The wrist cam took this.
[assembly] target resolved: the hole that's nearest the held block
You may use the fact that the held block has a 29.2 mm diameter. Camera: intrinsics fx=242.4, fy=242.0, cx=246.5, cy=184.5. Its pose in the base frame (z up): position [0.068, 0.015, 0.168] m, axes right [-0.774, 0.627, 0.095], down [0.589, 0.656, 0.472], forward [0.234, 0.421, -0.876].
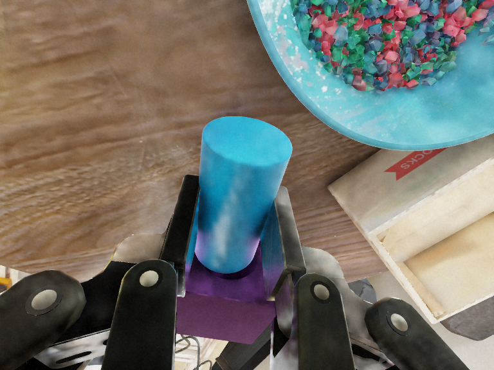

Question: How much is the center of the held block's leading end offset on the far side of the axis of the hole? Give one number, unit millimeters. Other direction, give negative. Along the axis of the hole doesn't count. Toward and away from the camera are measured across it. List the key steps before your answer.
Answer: Leading end at (225, 245), hole at (229, 248)
Gap along the axis ≈ 4.5 mm
Pushed straight in, it lands at (223, 250)
Its miss has a component of 3.8 px nearer to the camera
Scale that way ≈ 1.74 px/mm
Offset = 3.8 / 1.74 = 2.2 mm
Answer: -2.2
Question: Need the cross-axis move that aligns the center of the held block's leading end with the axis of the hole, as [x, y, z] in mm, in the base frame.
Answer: [-2.1, 2.1, -1.4]
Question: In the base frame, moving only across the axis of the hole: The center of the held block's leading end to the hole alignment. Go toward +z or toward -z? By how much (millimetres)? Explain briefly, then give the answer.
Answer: Move to the right ≈ 2.5 mm, along [-0.54, 0.80, 0.25]
Move further from the camera ≈ 2.2 mm, along [-0.35, 0.06, -0.94]
z: 2.5 × 0.25 + 2.2 × -0.94 = -1.4 mm
Answer: -z, 1.4 mm
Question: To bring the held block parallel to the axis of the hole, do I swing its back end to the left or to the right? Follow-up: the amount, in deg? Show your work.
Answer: Leading end at (225, 245)
50 mm back along its center line: (243, 161)
If it were straight, that would be at (252, 164)
The difference has a component of 9.6 px to the left
At about 2.9 px/mm, that's 9.6 / 2.9 = 3.3 mm
Its back end leans asin(3.3 / 50) = 4° that way, so its leading end points to the right
Answer: right, 4°
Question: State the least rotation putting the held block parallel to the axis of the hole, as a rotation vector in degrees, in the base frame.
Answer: [-1, 0, -4]
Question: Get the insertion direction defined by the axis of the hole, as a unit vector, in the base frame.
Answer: [0.77, 0.59, -0.25]
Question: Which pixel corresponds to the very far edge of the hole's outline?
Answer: (237, 225)
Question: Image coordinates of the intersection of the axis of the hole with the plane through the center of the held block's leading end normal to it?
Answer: (231, 243)
